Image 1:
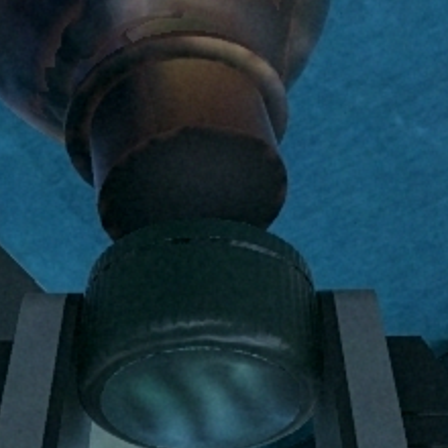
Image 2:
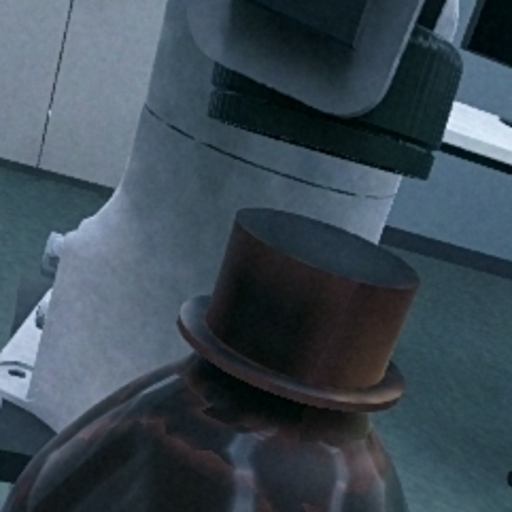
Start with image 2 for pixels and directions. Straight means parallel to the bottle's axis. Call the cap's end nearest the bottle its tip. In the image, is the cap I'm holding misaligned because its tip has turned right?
Yes

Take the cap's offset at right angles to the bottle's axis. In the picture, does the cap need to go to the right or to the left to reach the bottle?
It needs to go to the right.

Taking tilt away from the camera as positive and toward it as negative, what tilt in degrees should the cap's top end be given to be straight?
-10°

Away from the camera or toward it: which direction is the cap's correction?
Toward the camera.

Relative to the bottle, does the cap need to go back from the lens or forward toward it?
Forward toward the lens, 1.5 mm.

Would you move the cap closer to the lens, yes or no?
Yes
